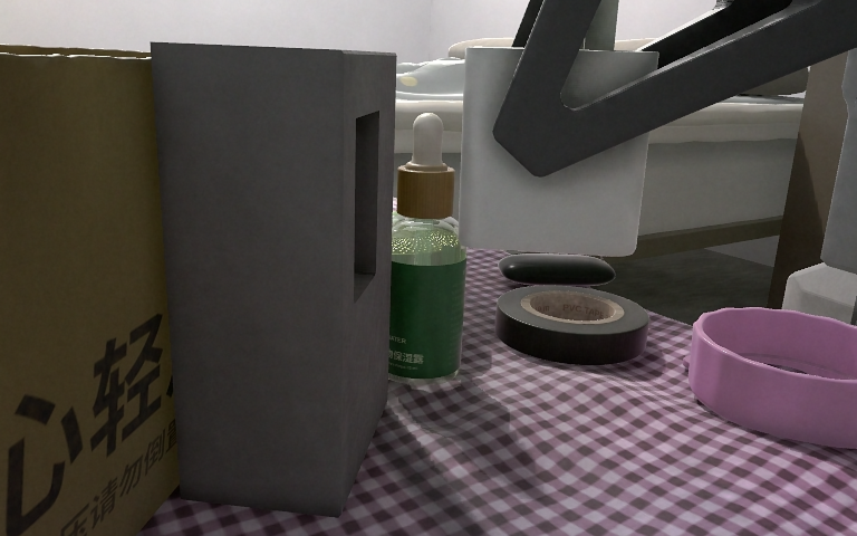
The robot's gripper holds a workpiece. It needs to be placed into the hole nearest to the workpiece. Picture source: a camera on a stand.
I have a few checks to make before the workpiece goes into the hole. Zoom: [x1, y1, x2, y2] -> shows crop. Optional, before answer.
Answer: [300, 0, 760, 460]
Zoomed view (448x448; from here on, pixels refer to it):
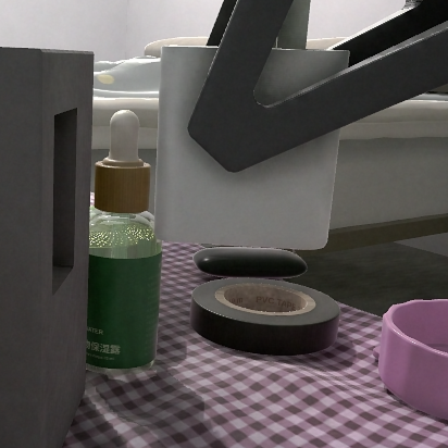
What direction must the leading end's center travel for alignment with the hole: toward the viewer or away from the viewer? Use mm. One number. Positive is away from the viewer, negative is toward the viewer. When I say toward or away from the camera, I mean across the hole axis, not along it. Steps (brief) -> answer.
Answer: Leading end at (159, 140), hole at (65, 199)
Gap along the axis ≈ 24.3 mm
Pushed straight in, it lands at (59, 135)
Its miss has a component of 8.4 px toward the viewer
Scale that way ≈ 0.84 px/mm
Offset = 8.4 / 0.84 = 10.0 mm
Answer: +10.0
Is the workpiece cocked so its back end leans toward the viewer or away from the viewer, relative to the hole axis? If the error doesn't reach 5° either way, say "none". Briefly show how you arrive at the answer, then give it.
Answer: Leading end at (159, 140)
30 mm back along its center line: (286, 145)
If it were straight, that would be at (286, 147)
The difference has a component of 0.2 px away from the viewer
At about 0.49 px/mm, that's 0.2 / 0.49 = 0.4 mm
Its back end leans asin(0.4 / 30) = 1° that way, so its leading end points toward the viewer
Answer: none
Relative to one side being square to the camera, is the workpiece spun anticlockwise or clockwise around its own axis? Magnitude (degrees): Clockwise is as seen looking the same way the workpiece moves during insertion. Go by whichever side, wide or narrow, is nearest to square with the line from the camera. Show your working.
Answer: Across its leading end, its midline runs from (155, 228) to (163, 45)
Square to the camera, that would run from (154, 231) to (163, 46)
So it's rolled about 8° anticlockwise
Answer: Anticlockwise, 8°
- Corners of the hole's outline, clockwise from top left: (54, 115), (77, 107), (73, 266), (52, 297)
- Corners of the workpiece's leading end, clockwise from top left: (159, 45), (165, 45), (158, 217), (152, 241)
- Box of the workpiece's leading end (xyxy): [152, 45, 165, 241]
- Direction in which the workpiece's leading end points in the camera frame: [-0.99, -0.06, 0.10]
